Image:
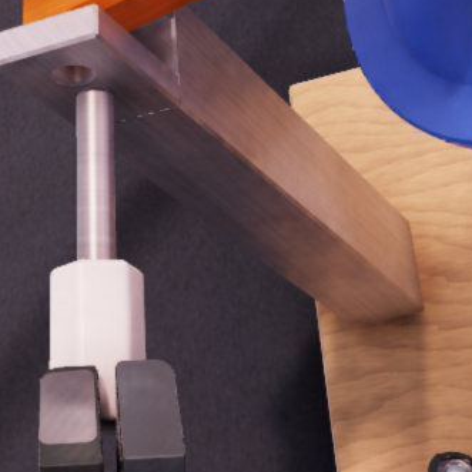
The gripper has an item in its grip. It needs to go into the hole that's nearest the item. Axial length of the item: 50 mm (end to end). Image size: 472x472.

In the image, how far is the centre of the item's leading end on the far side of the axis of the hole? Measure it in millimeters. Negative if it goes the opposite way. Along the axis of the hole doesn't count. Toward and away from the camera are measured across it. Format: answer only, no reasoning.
4.1

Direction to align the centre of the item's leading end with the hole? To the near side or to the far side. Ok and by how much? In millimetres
near side, 4.1 mm

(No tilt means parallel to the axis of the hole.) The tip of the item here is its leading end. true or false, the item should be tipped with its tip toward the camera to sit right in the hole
false

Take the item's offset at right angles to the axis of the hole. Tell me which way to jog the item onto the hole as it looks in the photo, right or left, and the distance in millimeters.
Left, 3.5 millimeters

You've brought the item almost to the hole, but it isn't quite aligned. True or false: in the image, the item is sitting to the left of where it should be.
False

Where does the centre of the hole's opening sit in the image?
(73, 74)

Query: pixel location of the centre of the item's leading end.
(94, 92)

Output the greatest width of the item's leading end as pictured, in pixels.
36 px

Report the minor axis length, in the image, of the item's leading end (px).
13 px

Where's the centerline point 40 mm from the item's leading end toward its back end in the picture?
(97, 354)

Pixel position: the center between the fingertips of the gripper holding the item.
(105, 405)

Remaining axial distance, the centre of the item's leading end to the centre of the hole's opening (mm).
1.1 mm

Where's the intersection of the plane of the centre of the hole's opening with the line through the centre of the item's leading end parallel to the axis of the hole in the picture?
(94, 85)
